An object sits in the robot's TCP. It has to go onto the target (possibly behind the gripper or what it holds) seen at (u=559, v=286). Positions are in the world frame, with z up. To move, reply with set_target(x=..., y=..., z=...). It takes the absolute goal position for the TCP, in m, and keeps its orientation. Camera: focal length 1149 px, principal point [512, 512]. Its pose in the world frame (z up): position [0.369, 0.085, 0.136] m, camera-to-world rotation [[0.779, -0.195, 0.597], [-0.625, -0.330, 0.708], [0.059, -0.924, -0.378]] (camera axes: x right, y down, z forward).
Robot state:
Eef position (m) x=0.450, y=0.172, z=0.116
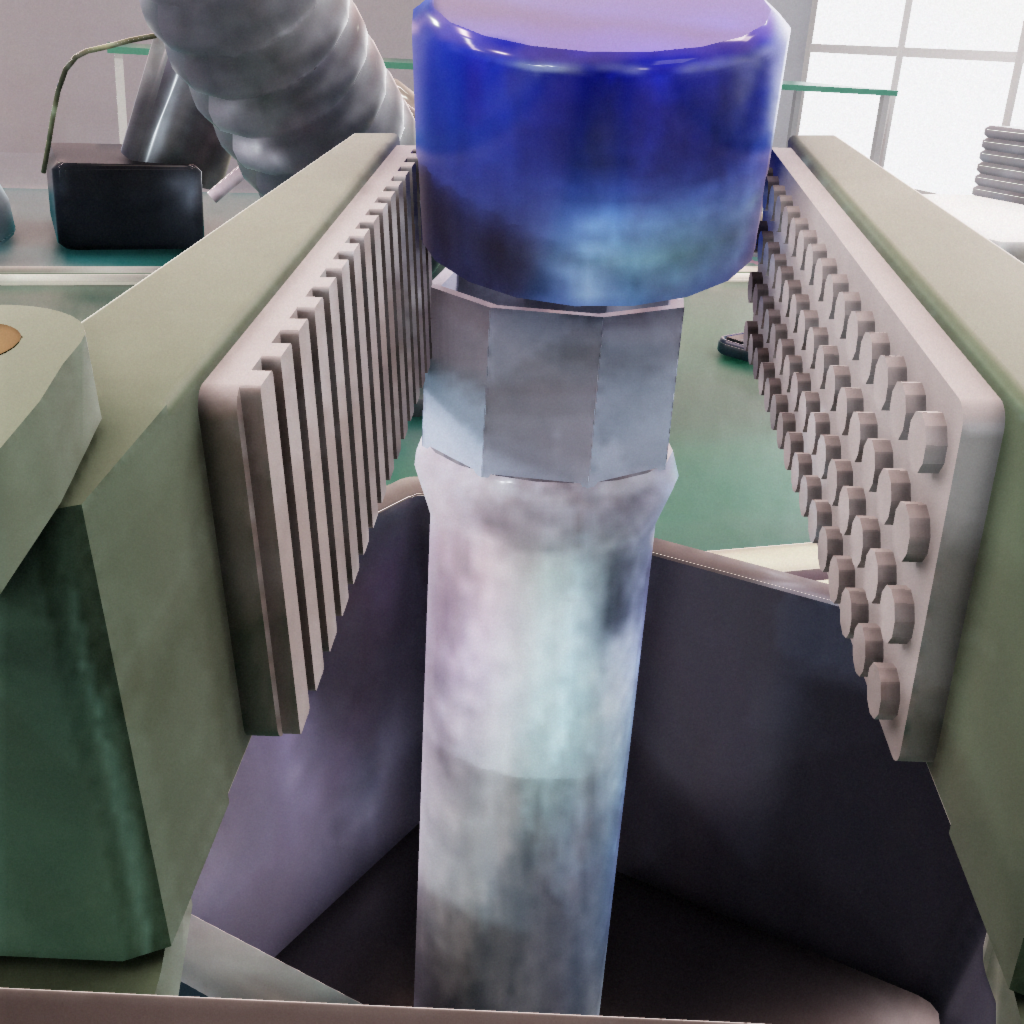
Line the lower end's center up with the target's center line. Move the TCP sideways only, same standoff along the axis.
set_target(x=0.451, y=0.177, z=0.116)
